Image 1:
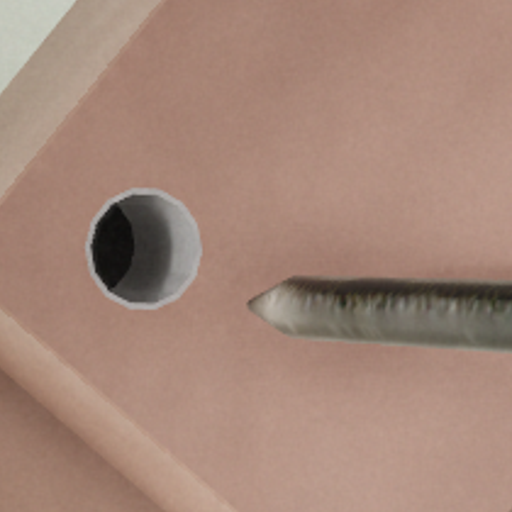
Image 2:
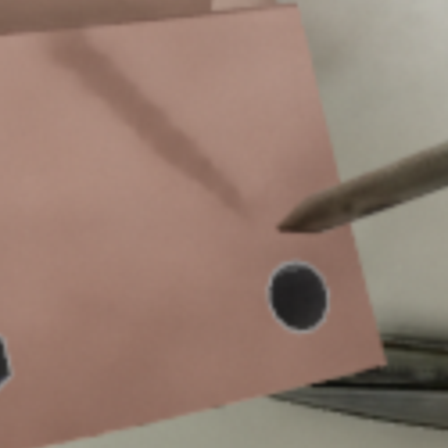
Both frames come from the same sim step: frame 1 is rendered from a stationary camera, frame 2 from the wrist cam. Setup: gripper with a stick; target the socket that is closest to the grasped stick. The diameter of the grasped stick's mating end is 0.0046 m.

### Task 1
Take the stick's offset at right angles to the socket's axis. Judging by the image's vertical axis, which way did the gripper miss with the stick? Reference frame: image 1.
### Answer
Down

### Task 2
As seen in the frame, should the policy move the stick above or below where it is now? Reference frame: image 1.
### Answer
Above

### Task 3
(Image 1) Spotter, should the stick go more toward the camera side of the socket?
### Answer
Yes

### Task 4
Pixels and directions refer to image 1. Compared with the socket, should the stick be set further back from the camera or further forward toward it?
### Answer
Further forward

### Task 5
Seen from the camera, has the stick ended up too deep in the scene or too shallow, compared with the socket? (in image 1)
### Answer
Too deep

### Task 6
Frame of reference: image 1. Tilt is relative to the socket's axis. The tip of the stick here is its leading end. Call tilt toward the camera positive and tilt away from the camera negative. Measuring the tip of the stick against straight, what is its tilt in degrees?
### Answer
+3°

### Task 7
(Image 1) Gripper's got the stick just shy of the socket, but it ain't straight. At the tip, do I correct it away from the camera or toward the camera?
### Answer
Away
